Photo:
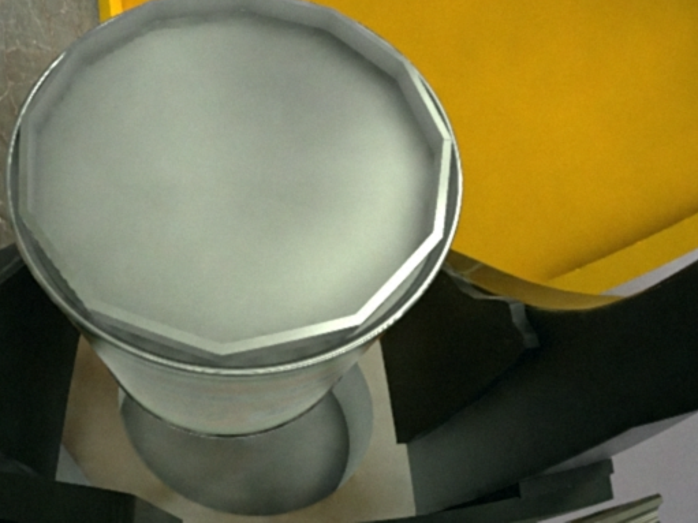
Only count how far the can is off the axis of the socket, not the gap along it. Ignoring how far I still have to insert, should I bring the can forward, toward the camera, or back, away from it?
I should bring it forward.
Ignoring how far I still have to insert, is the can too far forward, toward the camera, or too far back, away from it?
It's too far back.
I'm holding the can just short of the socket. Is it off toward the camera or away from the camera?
It's off away from the camera.
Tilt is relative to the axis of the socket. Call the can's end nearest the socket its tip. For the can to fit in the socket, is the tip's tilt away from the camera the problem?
Yes
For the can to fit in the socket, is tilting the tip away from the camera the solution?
No
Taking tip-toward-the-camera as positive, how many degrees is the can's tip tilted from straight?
-22 degrees
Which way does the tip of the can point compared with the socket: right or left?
Right
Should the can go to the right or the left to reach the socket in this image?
The right
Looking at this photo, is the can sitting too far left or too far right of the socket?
It's sitting too far left.
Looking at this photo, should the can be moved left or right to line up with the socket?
It should be moved right.
